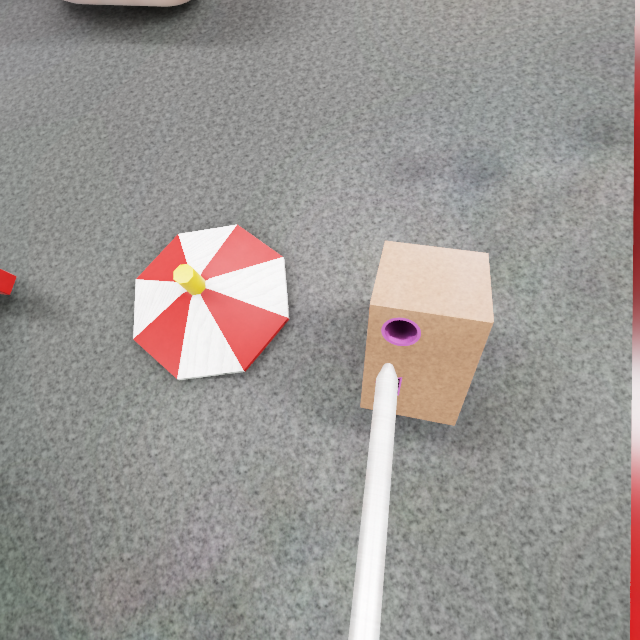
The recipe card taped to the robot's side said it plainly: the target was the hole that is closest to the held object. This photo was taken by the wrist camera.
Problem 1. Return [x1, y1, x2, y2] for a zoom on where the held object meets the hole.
[290, 300, 460, 470]
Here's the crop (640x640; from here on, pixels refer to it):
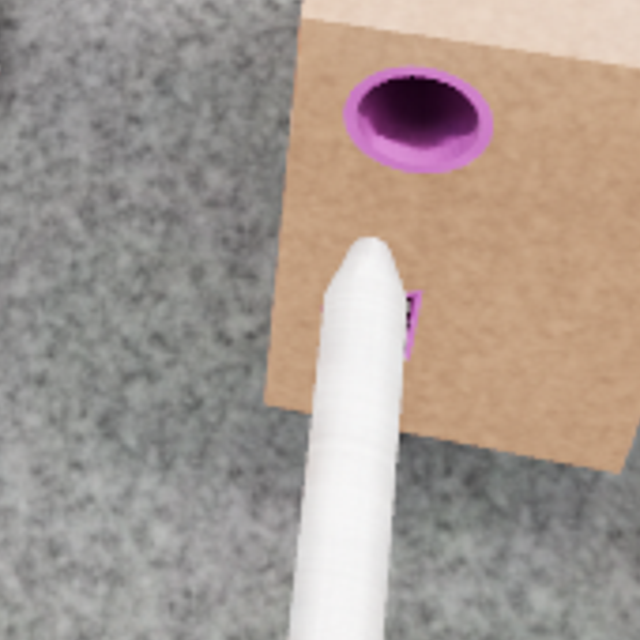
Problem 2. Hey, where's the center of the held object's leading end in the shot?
[371, 245]
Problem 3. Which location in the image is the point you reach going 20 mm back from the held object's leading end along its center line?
[356, 409]
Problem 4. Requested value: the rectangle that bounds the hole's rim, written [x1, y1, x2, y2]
[356, 75, 480, 165]
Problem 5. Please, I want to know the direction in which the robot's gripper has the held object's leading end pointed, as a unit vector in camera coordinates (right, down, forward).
[0.17, -0.80, 0.57]
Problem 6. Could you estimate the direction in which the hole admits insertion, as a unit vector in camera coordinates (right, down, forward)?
[0.24, -0.67, 0.71]
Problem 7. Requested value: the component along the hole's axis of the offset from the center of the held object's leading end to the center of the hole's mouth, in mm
13.0
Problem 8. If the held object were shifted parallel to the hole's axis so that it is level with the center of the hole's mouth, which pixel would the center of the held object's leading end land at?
[384, 164]
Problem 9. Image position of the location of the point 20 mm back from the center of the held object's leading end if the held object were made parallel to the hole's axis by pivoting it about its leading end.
[347, 388]
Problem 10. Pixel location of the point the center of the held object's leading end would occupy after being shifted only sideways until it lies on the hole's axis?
[405, 203]
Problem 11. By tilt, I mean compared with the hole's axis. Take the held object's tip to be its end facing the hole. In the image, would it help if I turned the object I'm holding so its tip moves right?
Yes
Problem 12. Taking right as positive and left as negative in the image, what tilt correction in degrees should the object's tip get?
3°
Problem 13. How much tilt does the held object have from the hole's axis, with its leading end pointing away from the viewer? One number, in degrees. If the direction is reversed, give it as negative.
-11
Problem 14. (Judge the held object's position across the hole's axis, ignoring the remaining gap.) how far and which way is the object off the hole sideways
3.0 mm left
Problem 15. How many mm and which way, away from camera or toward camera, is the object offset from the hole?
7.8 mm away from the camera.
